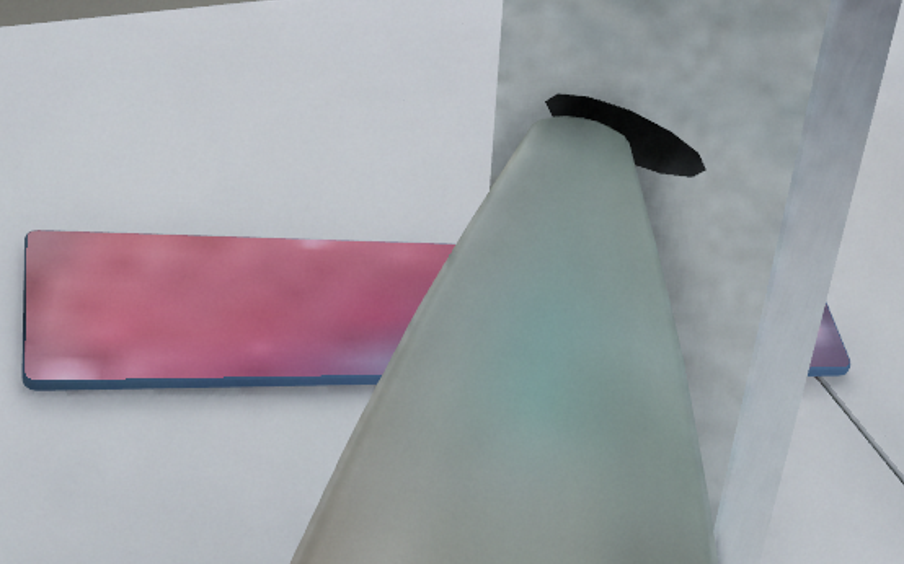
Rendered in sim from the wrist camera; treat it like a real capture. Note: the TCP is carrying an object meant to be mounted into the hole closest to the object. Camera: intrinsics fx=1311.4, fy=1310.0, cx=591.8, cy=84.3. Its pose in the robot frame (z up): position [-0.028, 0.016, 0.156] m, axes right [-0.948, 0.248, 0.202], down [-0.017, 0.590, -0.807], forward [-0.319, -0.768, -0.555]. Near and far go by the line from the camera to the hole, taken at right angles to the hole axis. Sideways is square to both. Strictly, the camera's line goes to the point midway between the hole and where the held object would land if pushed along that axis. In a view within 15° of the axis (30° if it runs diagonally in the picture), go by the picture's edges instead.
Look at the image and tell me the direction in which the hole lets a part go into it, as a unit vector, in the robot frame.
[-0.64, -0.77, 0.00]

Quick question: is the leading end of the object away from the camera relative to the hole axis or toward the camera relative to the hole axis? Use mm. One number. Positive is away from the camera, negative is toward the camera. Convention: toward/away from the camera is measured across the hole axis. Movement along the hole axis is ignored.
-0.9

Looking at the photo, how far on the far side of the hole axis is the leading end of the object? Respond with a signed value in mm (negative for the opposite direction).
-0.9

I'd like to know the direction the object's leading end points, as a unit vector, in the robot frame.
[-0.34, -0.94, -0.04]

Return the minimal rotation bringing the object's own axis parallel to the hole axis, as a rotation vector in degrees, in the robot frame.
[-2, 2, -20]

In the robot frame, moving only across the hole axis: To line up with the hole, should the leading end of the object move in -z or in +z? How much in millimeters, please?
-z, 1.9 mm

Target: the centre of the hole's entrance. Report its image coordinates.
(624, 135)

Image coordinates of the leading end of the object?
(581, 125)

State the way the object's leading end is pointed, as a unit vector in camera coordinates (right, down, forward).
[0.08, -0.51, 0.85]

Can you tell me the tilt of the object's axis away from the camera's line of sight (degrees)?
33°

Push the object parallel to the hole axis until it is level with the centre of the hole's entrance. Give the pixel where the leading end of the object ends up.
(602, 103)
